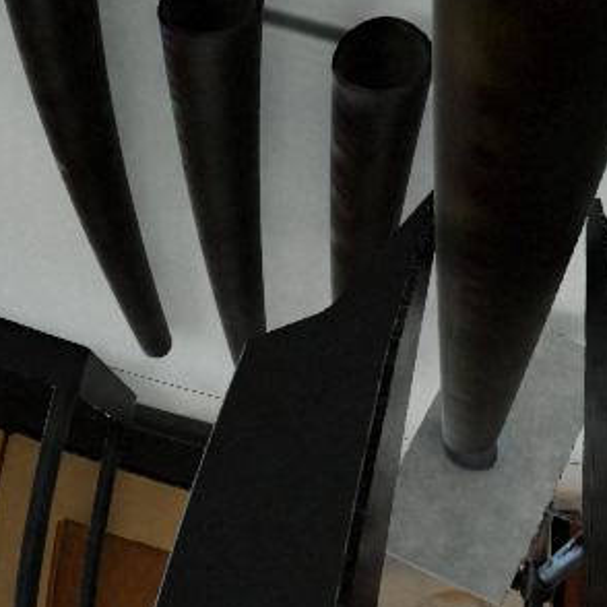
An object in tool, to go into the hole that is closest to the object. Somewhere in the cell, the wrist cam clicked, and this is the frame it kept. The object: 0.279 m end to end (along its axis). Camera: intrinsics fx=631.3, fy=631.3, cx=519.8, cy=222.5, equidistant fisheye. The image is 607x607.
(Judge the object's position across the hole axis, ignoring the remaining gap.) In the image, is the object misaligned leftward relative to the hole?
Yes

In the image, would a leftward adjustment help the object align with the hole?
No

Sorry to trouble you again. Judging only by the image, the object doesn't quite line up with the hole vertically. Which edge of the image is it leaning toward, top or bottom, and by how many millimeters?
Top, 3 mm

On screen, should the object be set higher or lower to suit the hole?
lower

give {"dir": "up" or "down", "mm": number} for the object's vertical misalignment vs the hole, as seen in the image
{"dir": "up", "mm": 3}

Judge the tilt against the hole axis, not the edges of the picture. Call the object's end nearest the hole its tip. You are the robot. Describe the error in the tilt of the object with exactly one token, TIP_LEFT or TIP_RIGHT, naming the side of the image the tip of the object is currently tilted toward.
TIP_RIGHT

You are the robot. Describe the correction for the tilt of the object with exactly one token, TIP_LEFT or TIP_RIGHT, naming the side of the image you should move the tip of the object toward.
TIP_LEFT
